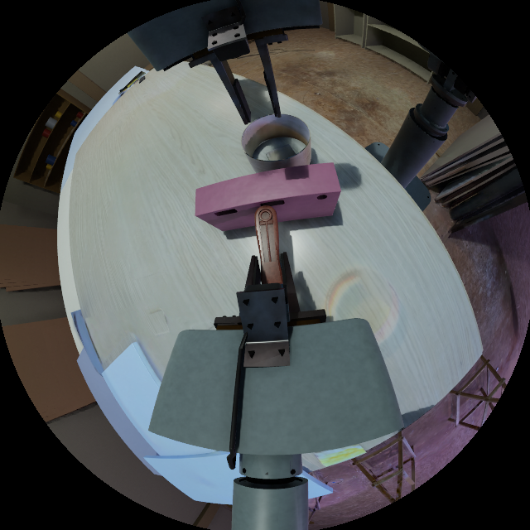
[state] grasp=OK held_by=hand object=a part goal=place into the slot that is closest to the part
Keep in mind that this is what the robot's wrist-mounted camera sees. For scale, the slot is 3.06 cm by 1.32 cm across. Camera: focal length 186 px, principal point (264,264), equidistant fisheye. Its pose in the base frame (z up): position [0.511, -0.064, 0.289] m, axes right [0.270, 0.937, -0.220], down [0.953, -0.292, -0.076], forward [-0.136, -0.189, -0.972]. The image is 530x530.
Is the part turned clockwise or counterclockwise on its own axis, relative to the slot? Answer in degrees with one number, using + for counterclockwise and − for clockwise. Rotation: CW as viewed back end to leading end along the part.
-7
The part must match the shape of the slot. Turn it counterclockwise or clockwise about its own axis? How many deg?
Counterclockwise, 7 deg
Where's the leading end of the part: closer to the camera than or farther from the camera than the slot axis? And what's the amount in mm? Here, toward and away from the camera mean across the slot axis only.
Hard to tell from this view: probably between 1 mm closer and 12 mm farther. A closer look or another angle would help.
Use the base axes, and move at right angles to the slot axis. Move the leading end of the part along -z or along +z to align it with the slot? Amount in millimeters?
Unclear from this view: probably between 4 mm -z and 9 mm +z. I'd look again from closer, or from another side.
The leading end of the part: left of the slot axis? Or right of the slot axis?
Left
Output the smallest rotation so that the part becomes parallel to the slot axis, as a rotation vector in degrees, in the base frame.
[0, 0, 0]
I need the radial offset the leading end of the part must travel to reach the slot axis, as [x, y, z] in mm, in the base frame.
[2.0, 10.2, 3.9]
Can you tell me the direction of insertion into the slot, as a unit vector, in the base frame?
[-0.98, 0.19, 0.00]
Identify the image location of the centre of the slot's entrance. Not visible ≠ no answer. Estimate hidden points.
(272,203)
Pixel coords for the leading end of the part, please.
(264,206)
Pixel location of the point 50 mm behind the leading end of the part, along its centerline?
(268,244)
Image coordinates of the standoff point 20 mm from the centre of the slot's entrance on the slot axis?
(273,218)
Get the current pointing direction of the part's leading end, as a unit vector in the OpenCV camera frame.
[-0.09, -0.99, 0.10]
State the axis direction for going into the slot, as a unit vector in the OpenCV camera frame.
[-0.09, -0.99, 0.10]
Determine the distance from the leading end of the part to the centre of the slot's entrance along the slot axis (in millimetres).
0 mm
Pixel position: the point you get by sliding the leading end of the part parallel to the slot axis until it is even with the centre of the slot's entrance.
(264,206)
